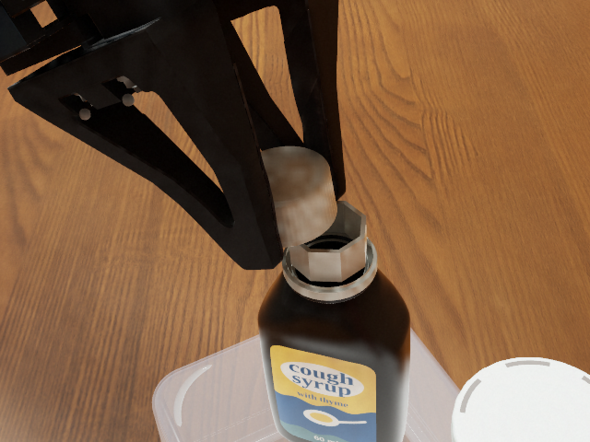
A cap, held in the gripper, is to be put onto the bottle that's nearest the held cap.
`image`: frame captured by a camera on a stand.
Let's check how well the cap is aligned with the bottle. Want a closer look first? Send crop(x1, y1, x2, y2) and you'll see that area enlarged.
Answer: crop(200, 120, 450, 370)
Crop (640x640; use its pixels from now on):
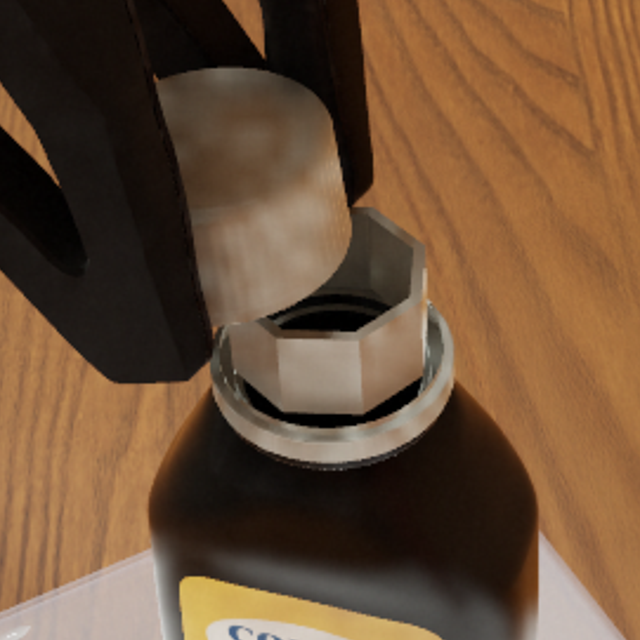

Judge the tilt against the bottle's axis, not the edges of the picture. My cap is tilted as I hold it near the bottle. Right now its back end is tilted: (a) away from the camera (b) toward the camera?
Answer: a

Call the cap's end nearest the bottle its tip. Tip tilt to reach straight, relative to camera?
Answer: 4.0° away from the camera.

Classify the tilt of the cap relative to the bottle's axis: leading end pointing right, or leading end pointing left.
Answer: Right

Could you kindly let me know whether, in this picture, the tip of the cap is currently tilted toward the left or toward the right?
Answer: The tip is tilted toward the right.

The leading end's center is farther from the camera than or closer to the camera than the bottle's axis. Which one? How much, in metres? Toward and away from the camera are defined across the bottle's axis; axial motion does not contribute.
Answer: 0.0020 m farther

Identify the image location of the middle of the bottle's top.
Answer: (326, 270)

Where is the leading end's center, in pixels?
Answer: (224, 243)

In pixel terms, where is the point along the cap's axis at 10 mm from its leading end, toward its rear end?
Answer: (211, 176)

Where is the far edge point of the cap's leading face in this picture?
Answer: (221, 168)

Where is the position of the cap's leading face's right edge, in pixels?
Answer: (351, 225)

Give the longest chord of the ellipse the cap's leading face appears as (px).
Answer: 255

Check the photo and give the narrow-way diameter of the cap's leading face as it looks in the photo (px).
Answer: 156

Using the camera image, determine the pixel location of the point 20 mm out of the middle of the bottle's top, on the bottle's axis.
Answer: (317, 139)

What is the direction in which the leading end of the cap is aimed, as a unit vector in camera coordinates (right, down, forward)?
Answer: [0.15, 0.77, 0.62]

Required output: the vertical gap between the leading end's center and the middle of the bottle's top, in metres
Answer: 0.0039

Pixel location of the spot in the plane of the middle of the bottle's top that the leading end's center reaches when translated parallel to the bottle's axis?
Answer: (227, 267)

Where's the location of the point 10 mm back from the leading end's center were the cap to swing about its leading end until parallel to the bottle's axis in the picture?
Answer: (217, 179)
